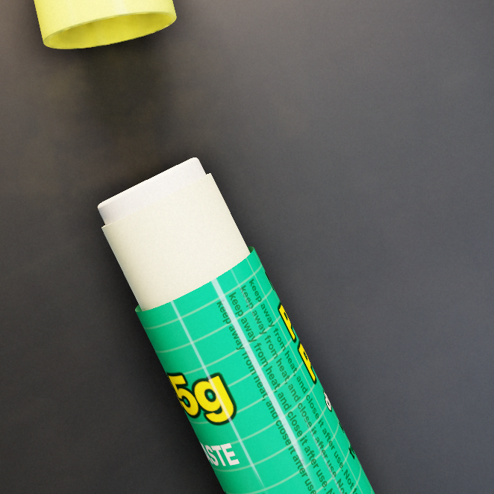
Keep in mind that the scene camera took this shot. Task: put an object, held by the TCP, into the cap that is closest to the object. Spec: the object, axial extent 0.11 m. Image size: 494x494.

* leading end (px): (147, 180)
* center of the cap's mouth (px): (111, 31)
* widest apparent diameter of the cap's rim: 123 px
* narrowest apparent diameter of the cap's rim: 25 px
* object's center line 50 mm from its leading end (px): (244, 378)
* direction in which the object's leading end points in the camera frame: [-0.44, -0.90, 0.01]
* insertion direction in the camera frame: [-0.24, -0.97, 0.04]
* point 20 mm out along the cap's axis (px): (131, 116)
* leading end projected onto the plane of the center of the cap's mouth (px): (112, 31)
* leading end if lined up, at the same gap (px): (146, 180)

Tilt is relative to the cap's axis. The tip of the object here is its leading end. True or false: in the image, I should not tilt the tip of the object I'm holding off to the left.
True

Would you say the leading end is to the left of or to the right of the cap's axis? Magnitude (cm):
right, 0.02 cm
